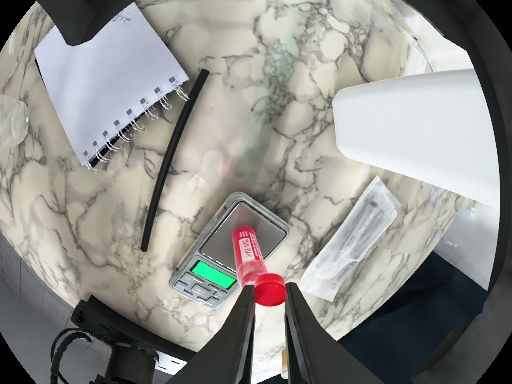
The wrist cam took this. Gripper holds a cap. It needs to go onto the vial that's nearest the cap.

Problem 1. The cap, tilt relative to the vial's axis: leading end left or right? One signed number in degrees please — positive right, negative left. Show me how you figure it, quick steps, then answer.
Leading end at [269, 283]
10 mm back along its center line: [270, 297]
If it were straight, that would be at [274, 297]
The difference has a component of 4.3 px left
At about 2.06 px/mm, that's 4.3 / 2.06 = 2.1 mm
Its rear end leans asin(2.1 / 10) = 12° that way, so its leading end points right
Answer: 12
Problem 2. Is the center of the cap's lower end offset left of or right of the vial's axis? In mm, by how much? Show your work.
Leading end at [269, 283], vial at [256, 288]
Gap along the axis ≈ 3.7 mm
Pushed straight on, it lands at [268, 279]
Its miss has a component of 14.5 px right
Scale that way ≈ 1.83 px/mm
Offset = 14.5 / 1.83 = 7.9 mm
Answer: Right, 7.9 mm
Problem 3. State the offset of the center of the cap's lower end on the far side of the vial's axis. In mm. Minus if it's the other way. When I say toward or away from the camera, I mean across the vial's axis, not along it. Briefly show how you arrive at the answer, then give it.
Leading end at [269, 283], vial at [256, 288]
Gap along the axis ≈ 3.7 mm
Pushed straight on, it lands at [268, 279]
Its miss has a component of 5.9 px towards the camera
Scale that way ≈ 1.25 px/mm
Offset = 5.9 / 1.25 = 4.7 mm
Answer: -4.7
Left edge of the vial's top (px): [242, 292]
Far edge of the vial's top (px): [258, 297]
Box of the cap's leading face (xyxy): [254, 272, 285, 293]
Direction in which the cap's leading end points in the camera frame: [0.05, -0.31, 0.95]
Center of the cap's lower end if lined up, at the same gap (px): [257, 293]
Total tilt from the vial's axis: 12°
